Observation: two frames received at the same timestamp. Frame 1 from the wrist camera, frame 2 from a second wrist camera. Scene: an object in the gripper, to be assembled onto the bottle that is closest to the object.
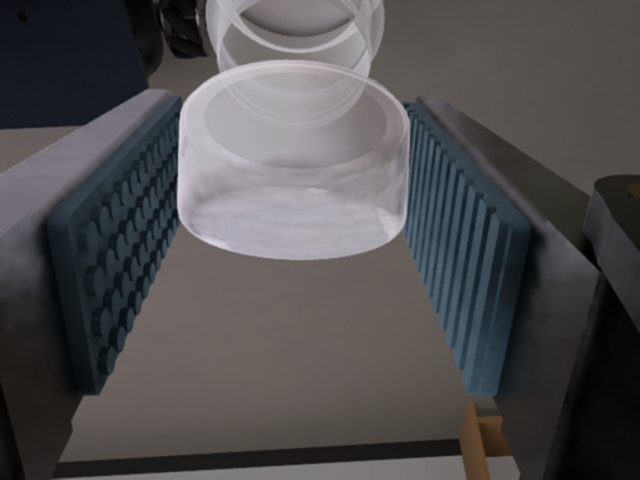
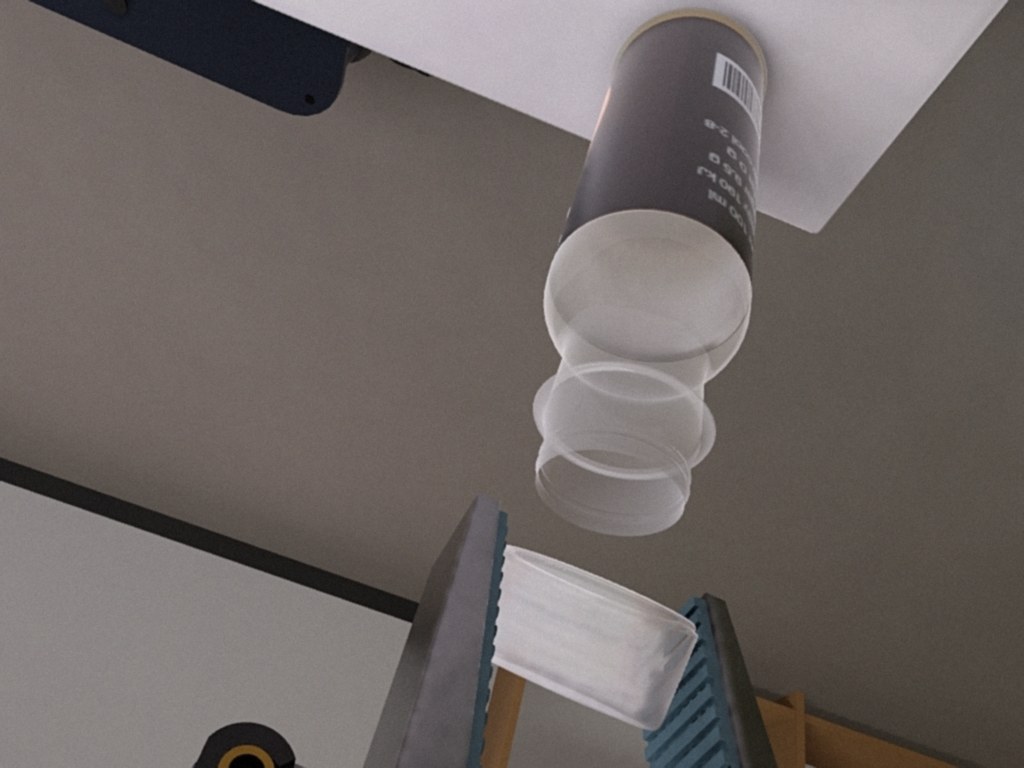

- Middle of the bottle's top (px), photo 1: [294, 61]
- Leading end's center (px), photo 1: [295, 127]
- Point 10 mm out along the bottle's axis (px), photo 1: [294, 87]
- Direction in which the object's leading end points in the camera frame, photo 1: [0.02, -0.94, 0.33]
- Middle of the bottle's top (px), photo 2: [610, 484]
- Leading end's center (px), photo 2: [594, 586]
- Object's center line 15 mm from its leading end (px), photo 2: [567, 661]
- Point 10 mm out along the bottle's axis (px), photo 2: [603, 523]
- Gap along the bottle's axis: 24 mm
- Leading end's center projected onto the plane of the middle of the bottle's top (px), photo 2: [612, 484]
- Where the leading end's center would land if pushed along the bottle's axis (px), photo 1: [296, 61]
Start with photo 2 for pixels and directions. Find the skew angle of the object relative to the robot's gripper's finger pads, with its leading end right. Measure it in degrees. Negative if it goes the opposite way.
1
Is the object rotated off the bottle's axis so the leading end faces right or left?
Right
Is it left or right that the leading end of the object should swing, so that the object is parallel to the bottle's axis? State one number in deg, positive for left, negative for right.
10
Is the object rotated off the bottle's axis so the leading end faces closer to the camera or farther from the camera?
Closer
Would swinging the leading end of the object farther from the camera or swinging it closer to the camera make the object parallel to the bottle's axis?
Farther
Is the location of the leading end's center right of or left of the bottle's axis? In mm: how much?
0 mm
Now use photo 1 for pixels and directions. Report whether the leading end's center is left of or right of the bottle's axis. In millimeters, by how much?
0 mm
